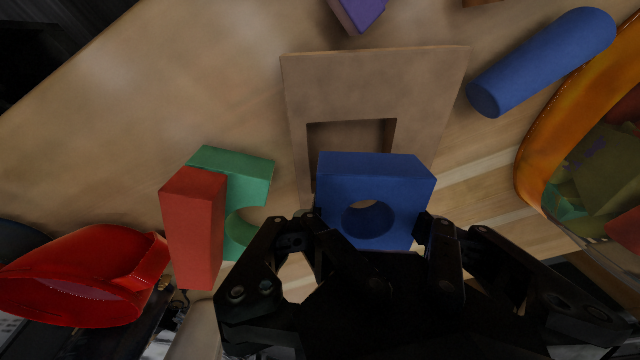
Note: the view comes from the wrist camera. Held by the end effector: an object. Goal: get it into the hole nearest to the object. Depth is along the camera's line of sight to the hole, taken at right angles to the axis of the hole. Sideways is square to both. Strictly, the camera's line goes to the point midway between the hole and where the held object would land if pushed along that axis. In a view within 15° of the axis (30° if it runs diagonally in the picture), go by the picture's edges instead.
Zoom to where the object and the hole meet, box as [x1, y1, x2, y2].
[260, 80, 430, 250]
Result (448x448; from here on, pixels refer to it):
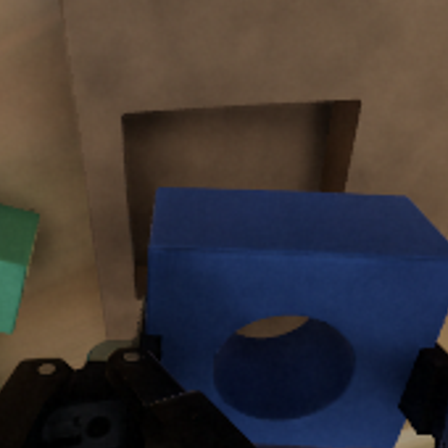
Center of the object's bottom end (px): (265, 293)
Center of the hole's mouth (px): (235, 211)
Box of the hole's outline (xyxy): [118, 97, 363, 301]
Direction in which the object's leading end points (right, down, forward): [0.04, -0.52, 0.85]
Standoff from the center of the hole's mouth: 25.8 mm
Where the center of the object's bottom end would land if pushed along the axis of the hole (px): (249, 250)
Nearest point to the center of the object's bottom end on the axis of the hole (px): (250, 253)

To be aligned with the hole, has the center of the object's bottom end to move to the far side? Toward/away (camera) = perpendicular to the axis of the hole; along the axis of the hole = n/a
No

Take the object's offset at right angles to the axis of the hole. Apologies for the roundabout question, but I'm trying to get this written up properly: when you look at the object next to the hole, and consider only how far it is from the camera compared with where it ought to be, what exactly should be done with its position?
Move it closer to the camera

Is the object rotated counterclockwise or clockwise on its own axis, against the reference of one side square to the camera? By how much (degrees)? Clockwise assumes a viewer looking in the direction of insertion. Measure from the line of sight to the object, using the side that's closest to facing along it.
Clockwise, 18°

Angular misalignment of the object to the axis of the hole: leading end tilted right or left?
Right

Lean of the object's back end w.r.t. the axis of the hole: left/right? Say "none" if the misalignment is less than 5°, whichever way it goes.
none

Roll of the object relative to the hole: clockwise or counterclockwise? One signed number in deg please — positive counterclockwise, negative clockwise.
-3

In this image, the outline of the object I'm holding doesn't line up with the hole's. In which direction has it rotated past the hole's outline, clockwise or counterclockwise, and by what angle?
Clockwise, 3°.

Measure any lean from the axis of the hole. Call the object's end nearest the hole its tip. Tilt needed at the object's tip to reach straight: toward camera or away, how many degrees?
Toward, 7°

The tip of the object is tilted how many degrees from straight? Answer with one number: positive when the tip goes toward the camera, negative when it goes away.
-7°
